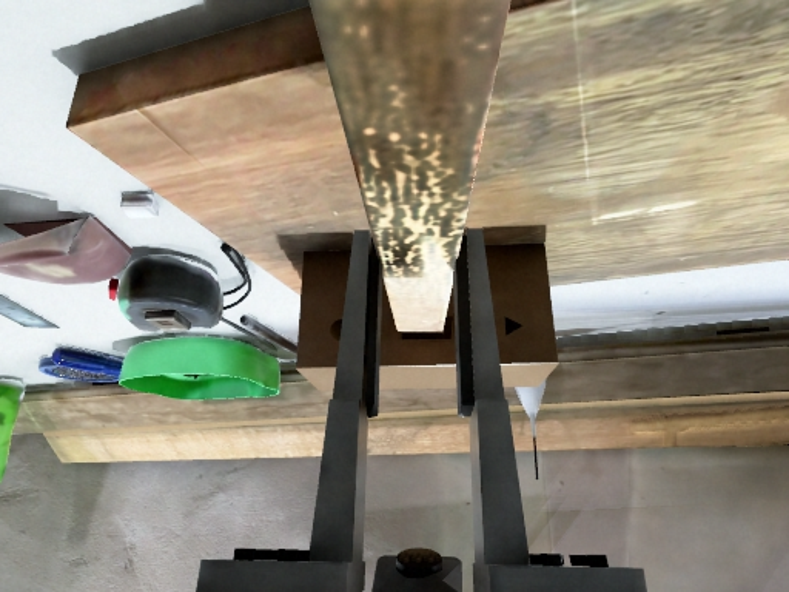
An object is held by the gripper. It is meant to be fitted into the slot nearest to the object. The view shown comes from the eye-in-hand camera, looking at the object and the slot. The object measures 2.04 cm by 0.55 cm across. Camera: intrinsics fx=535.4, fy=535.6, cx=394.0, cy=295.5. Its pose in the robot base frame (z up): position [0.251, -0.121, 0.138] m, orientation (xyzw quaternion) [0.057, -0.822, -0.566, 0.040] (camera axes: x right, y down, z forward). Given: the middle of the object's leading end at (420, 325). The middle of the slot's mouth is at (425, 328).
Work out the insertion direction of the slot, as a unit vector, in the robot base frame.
[-0.21, 0.98, 0.00]

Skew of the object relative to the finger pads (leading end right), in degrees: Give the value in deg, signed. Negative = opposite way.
0

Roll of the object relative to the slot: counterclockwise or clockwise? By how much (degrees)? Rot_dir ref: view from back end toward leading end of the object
Clockwise, 1°

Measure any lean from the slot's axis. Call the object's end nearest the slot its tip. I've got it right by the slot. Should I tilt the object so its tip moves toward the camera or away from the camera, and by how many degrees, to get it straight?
Tip toward the camera, 7°

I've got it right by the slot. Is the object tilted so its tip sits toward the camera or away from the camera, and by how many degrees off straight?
Tip away from the camera, 7°

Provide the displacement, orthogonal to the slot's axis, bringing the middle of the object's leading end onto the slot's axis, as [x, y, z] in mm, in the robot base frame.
[-2.2, -0.5, -0.1]

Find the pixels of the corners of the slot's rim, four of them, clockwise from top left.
(397, 317), (453, 316), (454, 338), (397, 339)

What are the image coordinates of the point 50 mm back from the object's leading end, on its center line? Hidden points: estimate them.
(419, 299)

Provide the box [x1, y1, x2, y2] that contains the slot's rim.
[397, 316, 454, 339]

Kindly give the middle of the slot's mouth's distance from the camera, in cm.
24.4 cm

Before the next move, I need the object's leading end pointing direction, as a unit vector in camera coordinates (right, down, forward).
[0.05, 0.24, 0.97]

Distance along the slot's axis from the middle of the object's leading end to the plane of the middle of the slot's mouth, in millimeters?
4.4 mm

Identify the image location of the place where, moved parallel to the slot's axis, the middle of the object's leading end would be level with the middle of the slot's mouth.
(420, 328)

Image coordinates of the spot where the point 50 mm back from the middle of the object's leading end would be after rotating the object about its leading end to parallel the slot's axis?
(415, 283)
